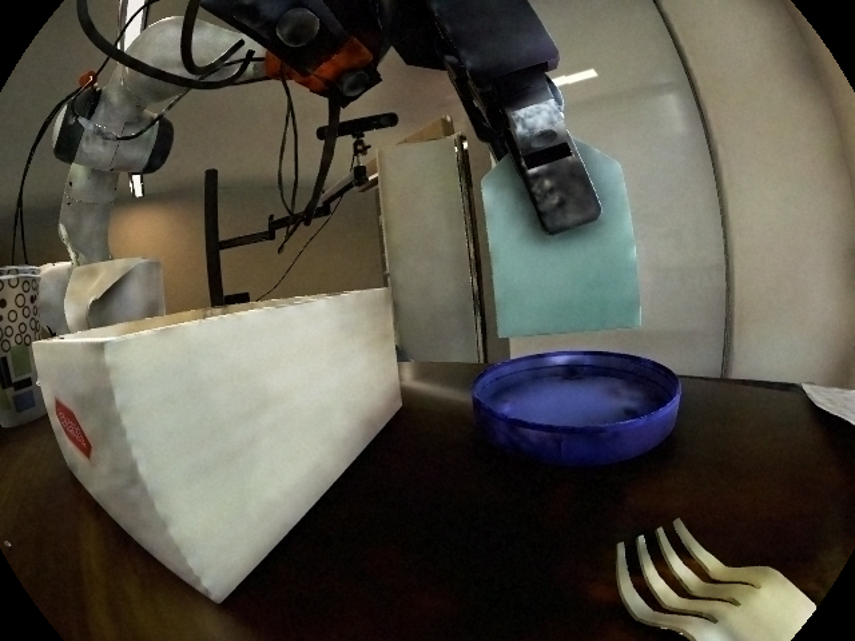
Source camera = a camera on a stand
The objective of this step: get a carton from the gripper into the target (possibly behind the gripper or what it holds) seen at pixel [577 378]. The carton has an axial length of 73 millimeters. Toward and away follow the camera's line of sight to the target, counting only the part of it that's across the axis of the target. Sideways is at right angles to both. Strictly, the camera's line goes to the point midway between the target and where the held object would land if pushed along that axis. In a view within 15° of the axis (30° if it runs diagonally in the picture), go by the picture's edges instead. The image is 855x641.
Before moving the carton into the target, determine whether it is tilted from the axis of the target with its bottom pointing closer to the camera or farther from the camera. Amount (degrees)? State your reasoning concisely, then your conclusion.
If it were straight, the carton would be seen about 80° from end-on
It's seen about 83° from end-on
Its tail end leans 83 - 80 = 3° farther from the camera, so its bottom points closer to the camera
=> closer, 3°

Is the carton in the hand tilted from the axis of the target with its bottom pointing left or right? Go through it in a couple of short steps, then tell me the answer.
Bottom at [567, 324]
30 mm back along its center line: [560, 250]
If it were straight, that would be at [563, 249]
The difference has a component of 3.1 px left
At about 2.45 px/mm, that's 3.1 / 2.45 = 1.3 mm
Its tail end leans asin(1.3 / 30) = 2° that way, so its bottom points right
=> right

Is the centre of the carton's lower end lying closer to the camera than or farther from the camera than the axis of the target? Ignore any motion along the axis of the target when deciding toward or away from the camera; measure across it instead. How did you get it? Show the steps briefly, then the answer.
Bottom at [567, 324], target at [577, 378]
Gap along the axis ≈ 25.7 mm
Pushed straight in, it lands at [567, 385]
Its miss has a component of 6.4 px closer to the camera
Scale that way ≈ 0.78 px/mm
Offset = 6.4 / 0.78 = 8.2 mm
=> closer
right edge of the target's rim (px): [675, 376]
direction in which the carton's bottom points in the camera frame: [0.11, 0.99, 0.07]
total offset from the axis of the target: 9.1 mm
